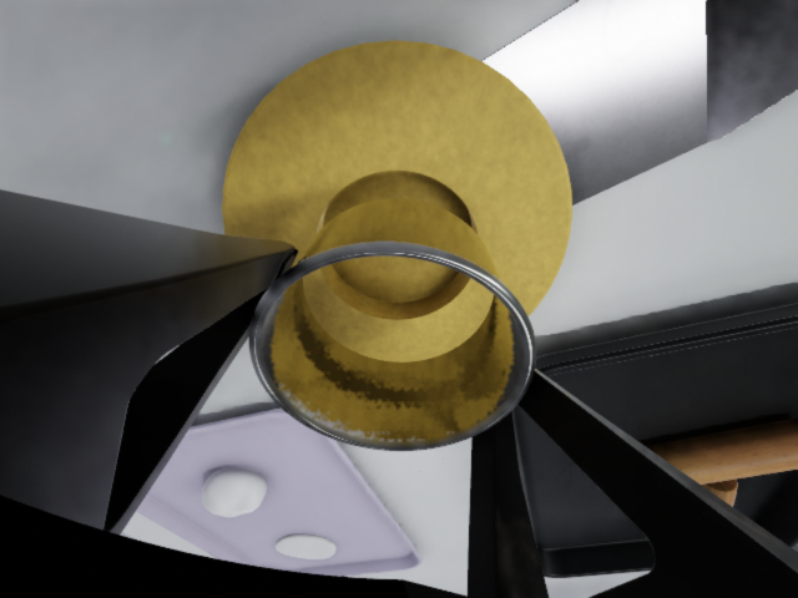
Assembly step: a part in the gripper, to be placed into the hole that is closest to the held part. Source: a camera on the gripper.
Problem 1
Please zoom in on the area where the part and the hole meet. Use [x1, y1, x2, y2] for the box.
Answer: [230, 70, 600, 440]
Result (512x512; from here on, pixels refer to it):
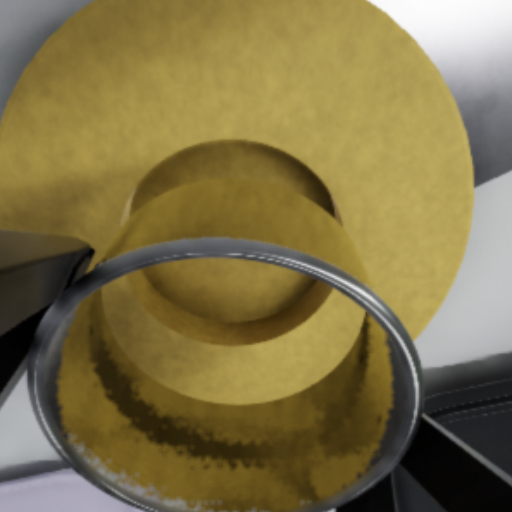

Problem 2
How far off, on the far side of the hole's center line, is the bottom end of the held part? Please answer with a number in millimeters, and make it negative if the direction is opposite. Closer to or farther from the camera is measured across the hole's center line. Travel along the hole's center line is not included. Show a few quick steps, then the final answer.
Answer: Leading end at [232, 311], hole at [231, 257]
Gap along the axis ≈ 27.6 mm
Pushed straight in, it lands at [233, 260]
Its miss has a component of 3.0 px away from the camera
Scale that way ≈ 3.03 px/mm
Offset = 3.0 / 3.03 = 1.0 mm
Answer: 1.0

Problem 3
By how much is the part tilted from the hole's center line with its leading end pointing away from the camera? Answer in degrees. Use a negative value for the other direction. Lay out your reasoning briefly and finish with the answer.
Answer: Leading end at [232, 311]
30 mm back along its center line: [224, 398]
If it were straight, that would be at [230, 397]
The difference has a component of 0.8 px away from the camera
At about 3.81 px/mm, that's 0.8 / 3.81 = 0.2 mm
Its rear end leans asin(0.2 / 30) = 0° that way
Answer: 0
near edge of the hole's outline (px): [234, 139]
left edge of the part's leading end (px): [101, 305]
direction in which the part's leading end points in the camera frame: [0.05, -0.57, 0.82]
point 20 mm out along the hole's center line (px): [230, 291]
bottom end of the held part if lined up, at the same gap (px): [230, 307]
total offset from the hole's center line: 1.2 mm
